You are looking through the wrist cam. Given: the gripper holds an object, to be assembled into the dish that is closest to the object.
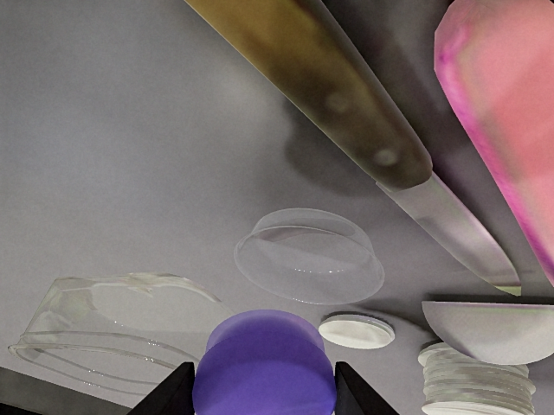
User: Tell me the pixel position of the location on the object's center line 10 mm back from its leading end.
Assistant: (264, 379)

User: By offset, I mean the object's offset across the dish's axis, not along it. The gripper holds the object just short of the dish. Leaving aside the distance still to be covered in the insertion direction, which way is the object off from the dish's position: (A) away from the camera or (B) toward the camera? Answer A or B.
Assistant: B

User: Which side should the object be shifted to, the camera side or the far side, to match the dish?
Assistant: The far side, 10.3 mm.

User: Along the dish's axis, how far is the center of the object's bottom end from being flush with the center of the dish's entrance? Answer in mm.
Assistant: 37.6 mm

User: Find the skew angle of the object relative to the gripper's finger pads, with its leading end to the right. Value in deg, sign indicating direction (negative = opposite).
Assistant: 0.1

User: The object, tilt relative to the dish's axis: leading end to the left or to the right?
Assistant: Left

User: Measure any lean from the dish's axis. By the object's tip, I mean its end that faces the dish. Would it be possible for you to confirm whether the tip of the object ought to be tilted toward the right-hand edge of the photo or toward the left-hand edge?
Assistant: It ought to be tilted toward the right-hand edge.

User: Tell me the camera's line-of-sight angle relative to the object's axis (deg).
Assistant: 50.4°

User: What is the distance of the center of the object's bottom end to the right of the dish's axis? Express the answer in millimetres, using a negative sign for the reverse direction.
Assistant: -8.9

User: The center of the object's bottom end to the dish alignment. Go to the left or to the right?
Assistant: Right

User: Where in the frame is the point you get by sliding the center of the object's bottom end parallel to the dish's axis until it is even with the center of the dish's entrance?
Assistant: (286, 252)

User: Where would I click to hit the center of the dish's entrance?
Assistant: (306, 270)

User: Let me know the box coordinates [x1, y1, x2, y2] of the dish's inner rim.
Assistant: [238, 228, 379, 302]

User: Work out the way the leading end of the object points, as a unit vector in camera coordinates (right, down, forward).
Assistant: [-0.01, -0.49, 0.87]

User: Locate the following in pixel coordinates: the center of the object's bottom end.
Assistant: (265, 351)

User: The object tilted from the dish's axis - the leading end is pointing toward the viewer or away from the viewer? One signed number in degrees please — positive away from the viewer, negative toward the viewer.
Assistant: 23.4

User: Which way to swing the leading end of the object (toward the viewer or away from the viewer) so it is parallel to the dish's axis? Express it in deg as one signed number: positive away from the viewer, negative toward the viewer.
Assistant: -23.4

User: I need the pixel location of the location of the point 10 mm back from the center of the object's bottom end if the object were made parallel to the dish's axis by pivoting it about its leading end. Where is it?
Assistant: (258, 384)

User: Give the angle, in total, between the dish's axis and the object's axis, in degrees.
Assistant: 25.3°
